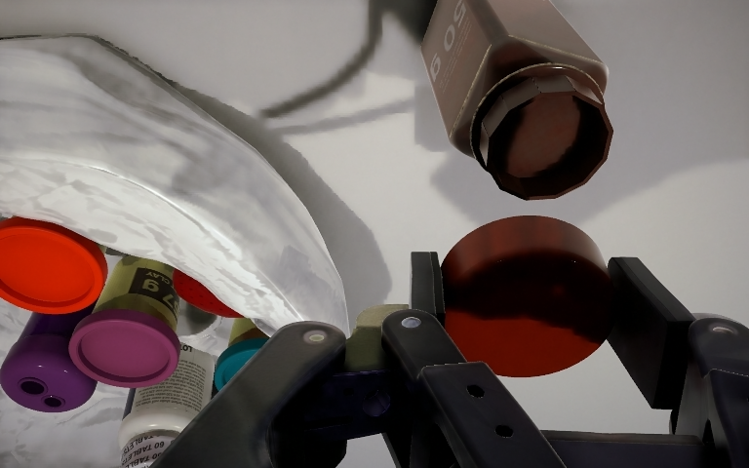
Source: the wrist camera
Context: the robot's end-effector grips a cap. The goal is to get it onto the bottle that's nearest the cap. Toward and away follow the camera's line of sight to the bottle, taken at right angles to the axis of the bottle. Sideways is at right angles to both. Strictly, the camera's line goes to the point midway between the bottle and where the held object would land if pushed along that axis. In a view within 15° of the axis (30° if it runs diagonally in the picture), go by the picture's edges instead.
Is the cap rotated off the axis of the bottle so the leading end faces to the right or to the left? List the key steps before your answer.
Leading end at (519, 283)
10 mm back along its center line: (525, 308)
If it were straight, that would be at (529, 310)
The difference has a component of 2.9 px to the left
At about 4.01 px/mm, that's 2.9 / 4.01 = 0.7 mm
Its back end leans asin(0.7 / 10) = 4° that way, so its leading end points to the right
Answer: Right
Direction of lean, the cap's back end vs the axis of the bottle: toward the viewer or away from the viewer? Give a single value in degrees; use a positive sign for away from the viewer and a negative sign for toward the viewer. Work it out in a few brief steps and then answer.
If it were straight, the cap would be seen about 47° from end-on
It's seen about 41° from end-on
Its back end leans 47 - 41 = 6° toward the viewer, so its leading end points away from the viewer
Answer: -6
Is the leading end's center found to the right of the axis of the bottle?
No
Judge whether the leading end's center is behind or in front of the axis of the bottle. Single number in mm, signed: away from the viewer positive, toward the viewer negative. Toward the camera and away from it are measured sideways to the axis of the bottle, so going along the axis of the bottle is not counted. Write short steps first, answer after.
Leading end at (519, 283), bottle at (549, 149)
Gap along the axis ≈ 38.1 mm
Pushed straight on, it lands at (489, 199)
Its miss has a component of 20.9 px away from the viewer
Scale that way ≈ 2.59 px/mm
Offset = 20.9 / 2.59 = 8.1 mm
Answer: 8.1
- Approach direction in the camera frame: [-0.07, -0.63, 0.77]
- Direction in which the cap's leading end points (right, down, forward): [0.05, -0.57, 0.82]
